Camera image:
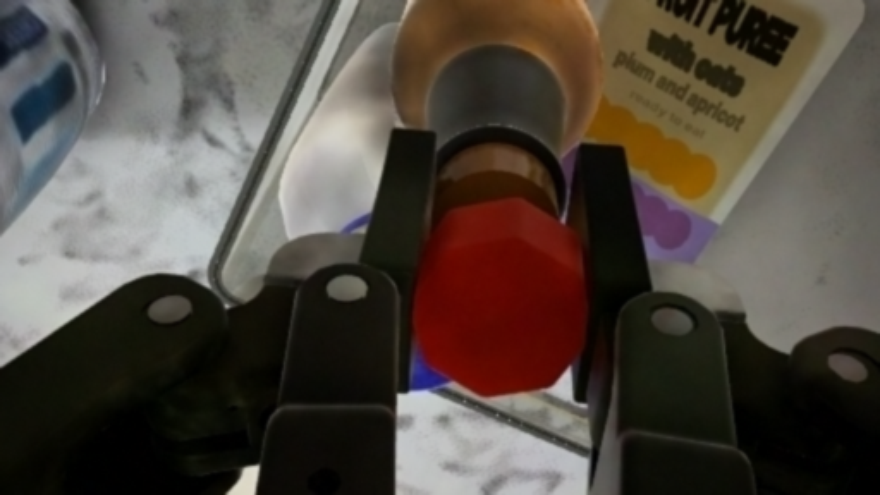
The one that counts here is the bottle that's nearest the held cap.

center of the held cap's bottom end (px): (501, 277)
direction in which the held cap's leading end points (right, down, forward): [0.07, -0.41, 0.91]
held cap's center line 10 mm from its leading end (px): (501, 310)
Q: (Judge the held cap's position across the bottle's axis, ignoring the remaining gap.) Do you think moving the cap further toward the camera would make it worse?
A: No
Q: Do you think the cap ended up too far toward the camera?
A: No
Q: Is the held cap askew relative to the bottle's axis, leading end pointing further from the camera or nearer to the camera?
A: further
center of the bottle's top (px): (494, 230)
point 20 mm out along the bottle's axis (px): (496, 298)
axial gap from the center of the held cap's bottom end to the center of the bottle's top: 13 mm
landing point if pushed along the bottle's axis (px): (499, 233)
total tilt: 5°
